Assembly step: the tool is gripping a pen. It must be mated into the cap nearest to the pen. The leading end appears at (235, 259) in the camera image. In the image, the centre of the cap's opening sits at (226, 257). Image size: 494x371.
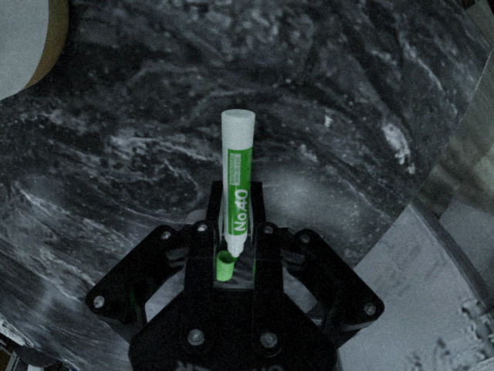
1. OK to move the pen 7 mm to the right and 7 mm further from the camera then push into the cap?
No. That move goes the wrong way. Swing the pen's rear end 11° to the right and 3° further from the camera, pivoting on its leading end. Shift the pen 7 mm to the left and 7 mm further from the camera. Then guide it straight in.

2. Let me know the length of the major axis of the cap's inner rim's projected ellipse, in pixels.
15 px

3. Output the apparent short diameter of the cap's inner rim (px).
11 px

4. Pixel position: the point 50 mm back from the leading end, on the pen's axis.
(236, 210)

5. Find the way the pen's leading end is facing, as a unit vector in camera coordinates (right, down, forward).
[-0.04, 0.85, 0.53]

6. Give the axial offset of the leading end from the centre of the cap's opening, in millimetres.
8 mm

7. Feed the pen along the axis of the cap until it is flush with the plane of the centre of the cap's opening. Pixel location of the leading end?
(233, 265)

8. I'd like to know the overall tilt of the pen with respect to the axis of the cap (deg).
11°
